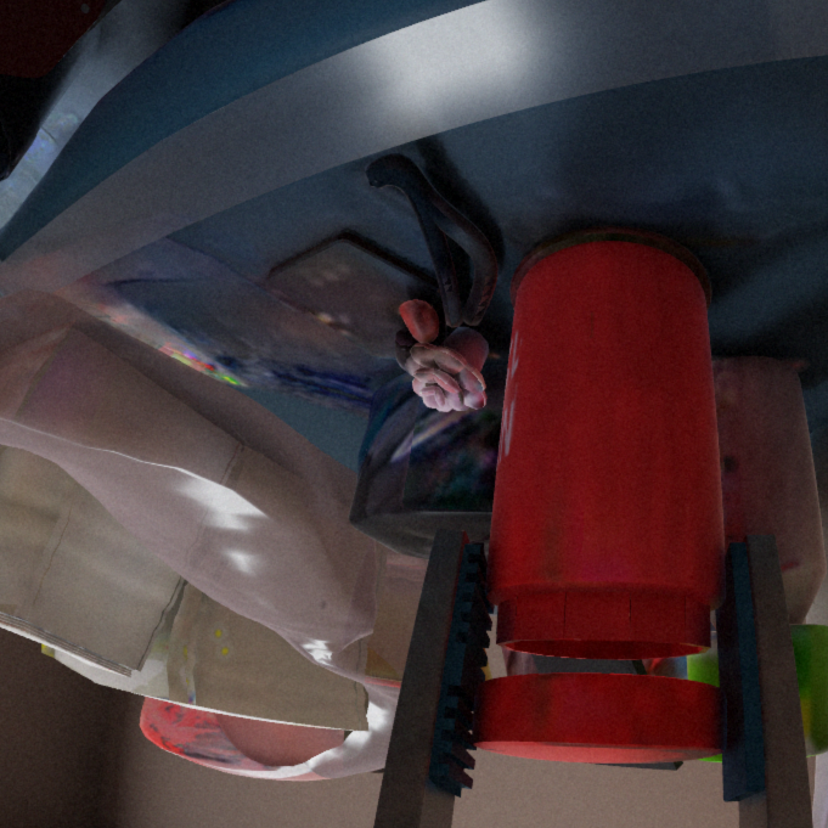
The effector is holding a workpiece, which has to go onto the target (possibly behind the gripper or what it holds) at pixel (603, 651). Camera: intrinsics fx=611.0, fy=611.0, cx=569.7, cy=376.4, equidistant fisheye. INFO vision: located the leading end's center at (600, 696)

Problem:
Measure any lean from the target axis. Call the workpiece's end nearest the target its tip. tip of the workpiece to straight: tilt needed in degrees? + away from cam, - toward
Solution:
-9°
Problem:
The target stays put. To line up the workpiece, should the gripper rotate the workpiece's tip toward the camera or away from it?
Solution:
Rotate the tip 9° toward the camera.
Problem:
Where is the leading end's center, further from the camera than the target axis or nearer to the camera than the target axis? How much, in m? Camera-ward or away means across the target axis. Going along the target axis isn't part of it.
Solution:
Can't tell exactly from this view: somewhere between 0.002 m nearer and 0.009 m further. A closer look or another angle would help.
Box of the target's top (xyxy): [497, 638, 709, 659]
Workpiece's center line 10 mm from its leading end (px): (598, 746)
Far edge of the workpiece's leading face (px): (600, 713)
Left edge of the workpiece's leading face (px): (477, 688)
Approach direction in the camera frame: [0.04, -0.86, 0.52]
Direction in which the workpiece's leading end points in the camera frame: [0.05, -0.77, 0.64]
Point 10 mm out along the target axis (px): (602, 701)
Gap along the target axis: 0.009 m
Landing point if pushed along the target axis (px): (602, 651)
